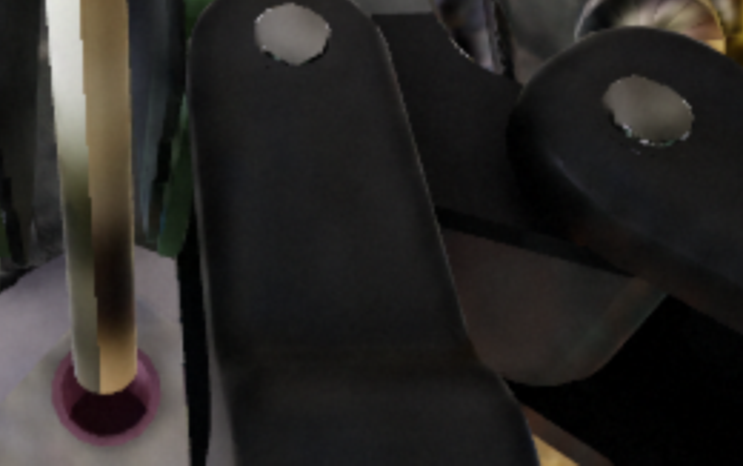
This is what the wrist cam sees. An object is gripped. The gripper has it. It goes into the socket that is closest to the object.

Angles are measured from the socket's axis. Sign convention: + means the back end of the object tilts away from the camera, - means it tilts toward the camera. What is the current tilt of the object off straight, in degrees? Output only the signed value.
+17
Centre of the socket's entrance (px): (106, 389)
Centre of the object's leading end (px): (105, 367)
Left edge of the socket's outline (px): (60, 393)
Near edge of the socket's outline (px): (109, 437)
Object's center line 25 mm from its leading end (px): (99, 234)
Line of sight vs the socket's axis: 22°
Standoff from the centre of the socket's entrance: 8 mm
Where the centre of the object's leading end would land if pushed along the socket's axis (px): (107, 389)
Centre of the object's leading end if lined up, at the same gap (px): (104, 367)
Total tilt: 17°
